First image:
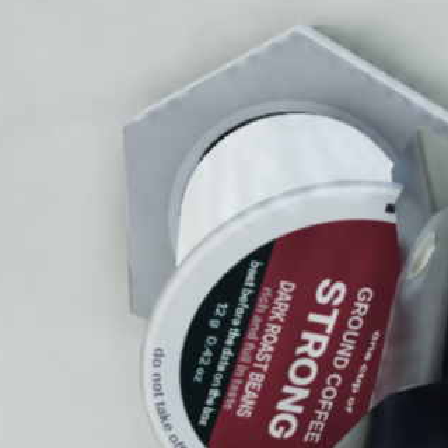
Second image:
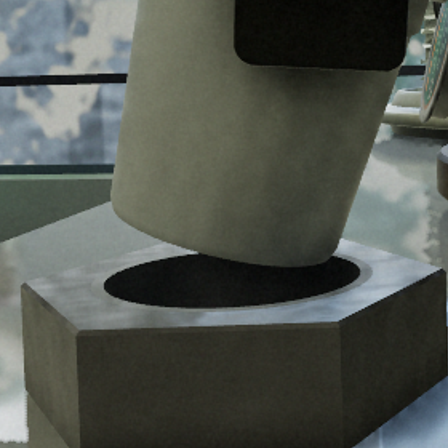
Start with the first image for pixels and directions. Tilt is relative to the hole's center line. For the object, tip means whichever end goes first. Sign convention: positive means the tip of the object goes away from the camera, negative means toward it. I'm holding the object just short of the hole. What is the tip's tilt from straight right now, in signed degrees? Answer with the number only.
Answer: -7
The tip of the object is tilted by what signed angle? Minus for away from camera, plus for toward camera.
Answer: +7°
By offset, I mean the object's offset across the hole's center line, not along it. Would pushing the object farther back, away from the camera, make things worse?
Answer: No
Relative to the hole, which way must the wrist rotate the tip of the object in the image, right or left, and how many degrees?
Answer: Right, 14 degrees
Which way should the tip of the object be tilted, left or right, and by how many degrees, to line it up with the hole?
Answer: Right, 14 degrees
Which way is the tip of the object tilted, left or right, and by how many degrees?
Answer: Left, 14 degrees
